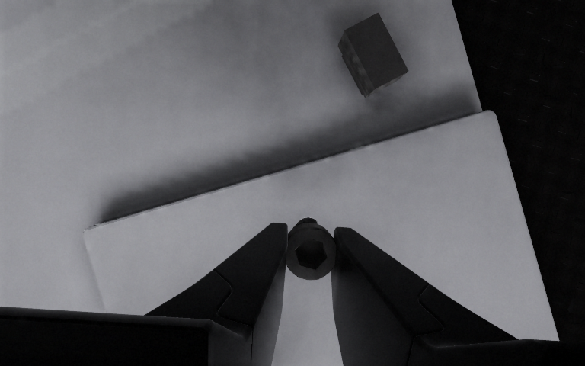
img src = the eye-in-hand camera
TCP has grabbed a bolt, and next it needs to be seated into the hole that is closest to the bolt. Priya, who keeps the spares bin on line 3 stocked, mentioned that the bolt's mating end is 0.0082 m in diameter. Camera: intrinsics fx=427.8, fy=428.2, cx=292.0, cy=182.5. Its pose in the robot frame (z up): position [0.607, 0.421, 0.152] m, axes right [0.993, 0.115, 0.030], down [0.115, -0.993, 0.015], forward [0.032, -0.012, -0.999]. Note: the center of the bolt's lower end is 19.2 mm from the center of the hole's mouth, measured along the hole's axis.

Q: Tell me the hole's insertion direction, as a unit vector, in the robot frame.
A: [0.00, 0.00, -1.00]
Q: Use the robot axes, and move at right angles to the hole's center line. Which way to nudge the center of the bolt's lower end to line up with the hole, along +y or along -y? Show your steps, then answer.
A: Move right ≈ 2.3 mm, along [0.99, 0.12, 0.00]
Move down in the image ≈ 1.2 mm, along [0.12, -0.99, 0.00]
y: 2.3 × 0.12 + 1.2 × -0.99 = -0.9 mm
Answer: -y
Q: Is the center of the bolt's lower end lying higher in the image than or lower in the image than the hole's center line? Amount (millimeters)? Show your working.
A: Leading end at (304,234), hole at (308,230)
Gap along the axis ≈ 19.2 mm
Pushed straight in, it lands at (301,227)
Its miss has a component of 3.4 px up in the image
Scale that way ≈ 2.88 px/mm
Offset = 3.4 / 2.88 = 1.2 mm
Answer: 1.2 mm higher
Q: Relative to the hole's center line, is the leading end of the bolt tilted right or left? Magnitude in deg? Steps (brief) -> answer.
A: Leading end at (304,234)
20 mm back along its center line: (308,247)
If it were straight, that would be at (309,245)
The difference has a component of 0.3 px left
At about 3.9 px/mm, that's 0.3 / 3.9 = 0.1 mm
Its rear end leans asin(0.1 / 20) = 0° that way
Answer: 0 degrees
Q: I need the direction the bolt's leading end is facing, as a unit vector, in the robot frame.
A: [0.00, 0.02, -1.00]
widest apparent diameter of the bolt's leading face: 28 px
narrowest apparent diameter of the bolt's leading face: 27 px
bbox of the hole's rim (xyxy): [295, 217, 320, 243]
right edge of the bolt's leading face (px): (318,234)
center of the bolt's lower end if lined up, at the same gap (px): (312,238)
